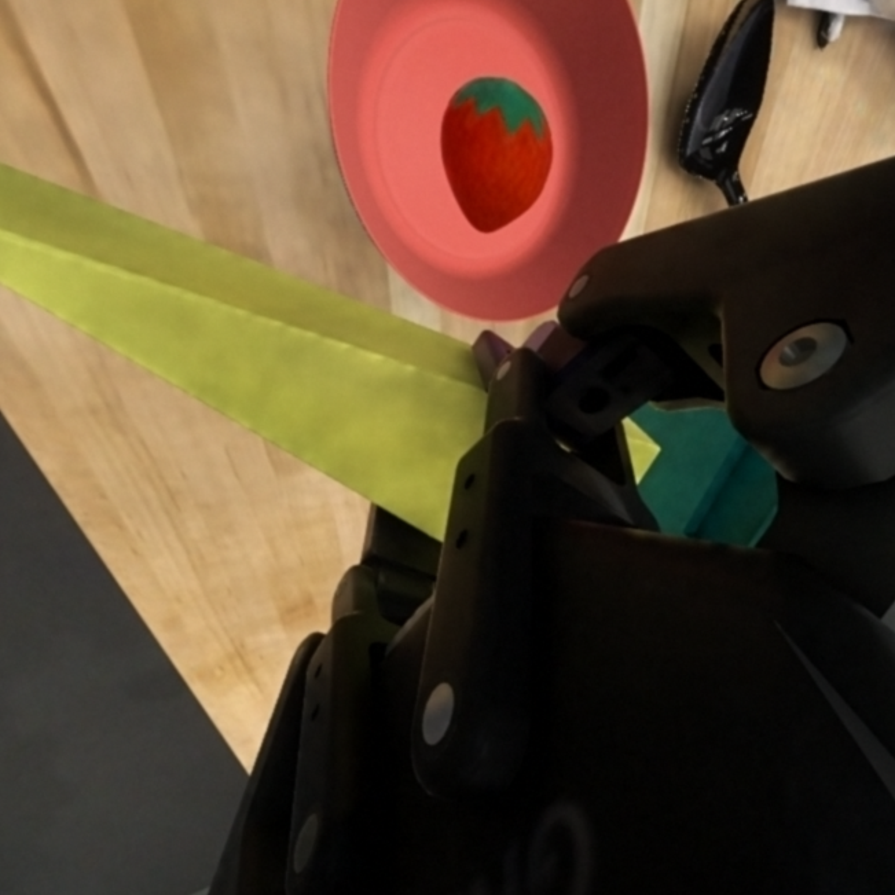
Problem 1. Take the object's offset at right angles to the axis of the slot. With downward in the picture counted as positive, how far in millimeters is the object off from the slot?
+10.3 mm
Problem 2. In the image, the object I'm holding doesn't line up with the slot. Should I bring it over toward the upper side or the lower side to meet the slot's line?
upper
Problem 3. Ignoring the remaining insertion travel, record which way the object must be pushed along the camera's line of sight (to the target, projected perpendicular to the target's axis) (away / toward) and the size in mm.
Away, 9.6 mm
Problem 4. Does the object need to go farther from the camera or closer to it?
Farther from the camera, by 9.6 mm.
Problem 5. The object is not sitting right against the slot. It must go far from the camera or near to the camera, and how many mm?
Far from the camera, by 9.6 mm.
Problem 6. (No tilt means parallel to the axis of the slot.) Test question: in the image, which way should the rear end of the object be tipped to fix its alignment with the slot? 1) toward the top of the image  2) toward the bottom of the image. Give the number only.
2
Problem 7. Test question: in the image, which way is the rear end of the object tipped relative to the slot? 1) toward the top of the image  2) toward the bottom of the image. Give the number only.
1
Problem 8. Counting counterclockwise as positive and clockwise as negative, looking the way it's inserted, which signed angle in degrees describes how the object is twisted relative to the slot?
-6°
